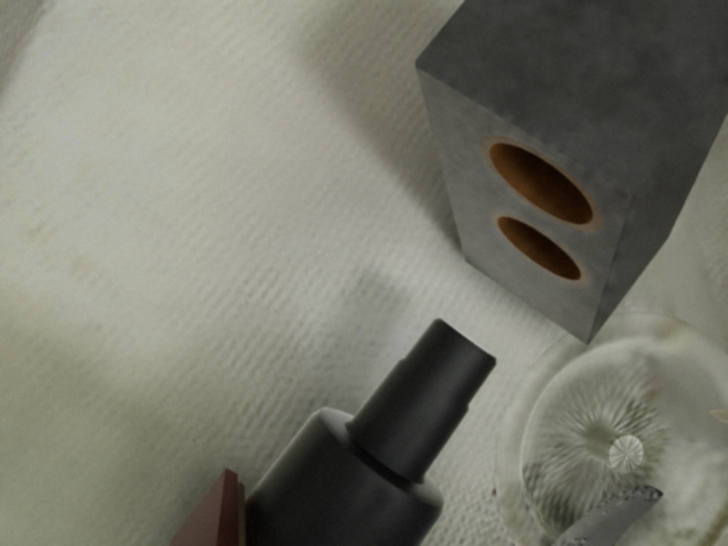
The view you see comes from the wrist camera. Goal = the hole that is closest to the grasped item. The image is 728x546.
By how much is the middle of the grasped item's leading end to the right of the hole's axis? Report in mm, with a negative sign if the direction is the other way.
-0.4

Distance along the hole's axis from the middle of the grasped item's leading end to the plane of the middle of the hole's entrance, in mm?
24.1 mm

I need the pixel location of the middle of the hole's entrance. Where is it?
(538, 248)

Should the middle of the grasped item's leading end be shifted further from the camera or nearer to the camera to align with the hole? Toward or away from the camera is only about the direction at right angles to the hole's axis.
Nearer

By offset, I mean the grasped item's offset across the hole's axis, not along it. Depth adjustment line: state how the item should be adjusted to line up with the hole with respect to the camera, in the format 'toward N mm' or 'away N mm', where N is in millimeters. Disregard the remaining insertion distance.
toward 8.4 mm

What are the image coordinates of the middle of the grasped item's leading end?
(467, 337)

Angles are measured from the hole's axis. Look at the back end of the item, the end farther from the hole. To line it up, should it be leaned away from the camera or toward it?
Toward it

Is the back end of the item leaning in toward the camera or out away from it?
away

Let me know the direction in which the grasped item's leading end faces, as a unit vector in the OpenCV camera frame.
[0.58, -0.81, -0.04]

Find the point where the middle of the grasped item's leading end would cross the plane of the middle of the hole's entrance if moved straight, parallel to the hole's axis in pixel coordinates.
(530, 255)

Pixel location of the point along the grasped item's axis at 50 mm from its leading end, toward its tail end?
(339, 513)

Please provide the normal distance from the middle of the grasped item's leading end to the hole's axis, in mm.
8.4 mm
